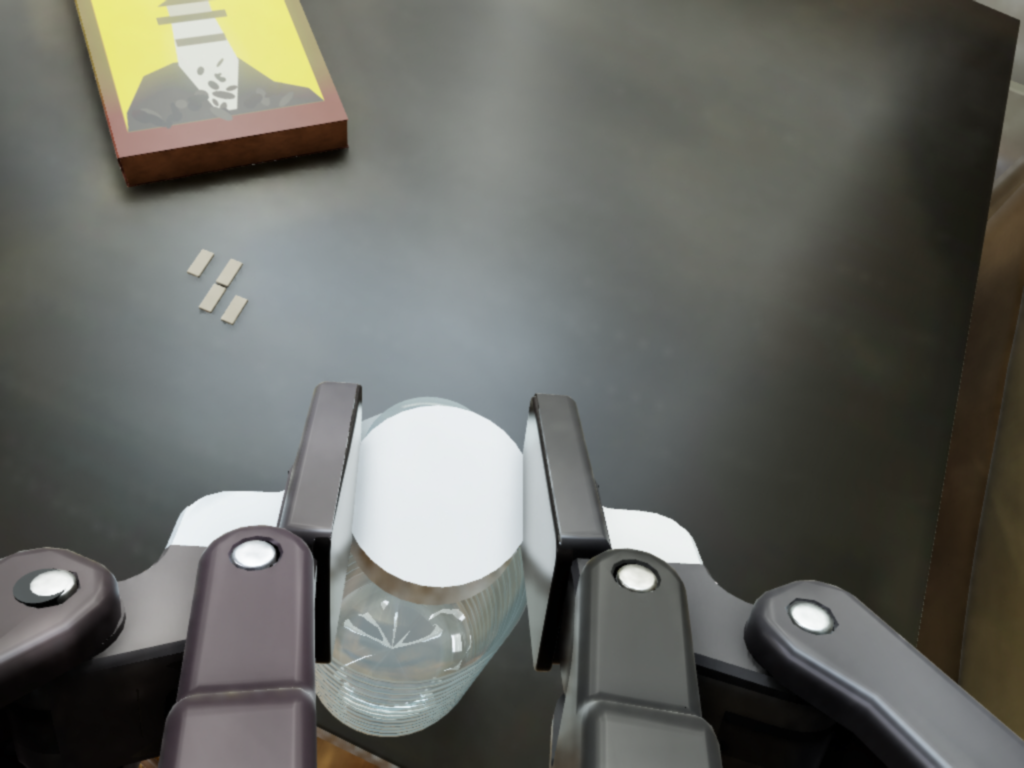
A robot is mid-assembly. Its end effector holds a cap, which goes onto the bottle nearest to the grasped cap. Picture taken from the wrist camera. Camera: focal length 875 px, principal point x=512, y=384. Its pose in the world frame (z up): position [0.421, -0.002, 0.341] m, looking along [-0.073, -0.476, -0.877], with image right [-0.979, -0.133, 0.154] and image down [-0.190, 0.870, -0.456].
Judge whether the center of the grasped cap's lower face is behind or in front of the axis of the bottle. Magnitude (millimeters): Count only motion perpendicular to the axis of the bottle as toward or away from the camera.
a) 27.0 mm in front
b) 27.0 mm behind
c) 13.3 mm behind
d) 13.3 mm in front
d

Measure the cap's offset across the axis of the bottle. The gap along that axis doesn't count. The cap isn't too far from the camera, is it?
No, it isn't.

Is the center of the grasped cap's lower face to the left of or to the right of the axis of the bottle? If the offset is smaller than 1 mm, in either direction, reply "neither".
right

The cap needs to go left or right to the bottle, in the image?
Left

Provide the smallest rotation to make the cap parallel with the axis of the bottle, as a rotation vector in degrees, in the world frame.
[1, 0, 0]

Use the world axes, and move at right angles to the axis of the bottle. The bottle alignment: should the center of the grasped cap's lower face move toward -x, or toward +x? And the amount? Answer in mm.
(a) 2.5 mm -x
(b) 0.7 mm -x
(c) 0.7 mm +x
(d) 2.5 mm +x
d

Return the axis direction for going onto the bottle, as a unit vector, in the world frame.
[0.00, 0.00, -1.00]
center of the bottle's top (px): x=430, y=458
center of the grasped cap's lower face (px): x=434, y=516
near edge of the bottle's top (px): x=416, y=524
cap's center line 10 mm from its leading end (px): x=438, y=496
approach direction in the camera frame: [-0.15, 0.46, 0.88]
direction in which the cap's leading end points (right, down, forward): [-0.15, 0.45, 0.88]
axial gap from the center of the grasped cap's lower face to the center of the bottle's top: 7.8 mm
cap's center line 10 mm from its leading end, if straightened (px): x=439, y=495
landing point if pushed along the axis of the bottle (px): x=430, y=530
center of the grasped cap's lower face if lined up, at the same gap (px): x=433, y=441
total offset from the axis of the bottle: 13.6 mm
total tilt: 1°
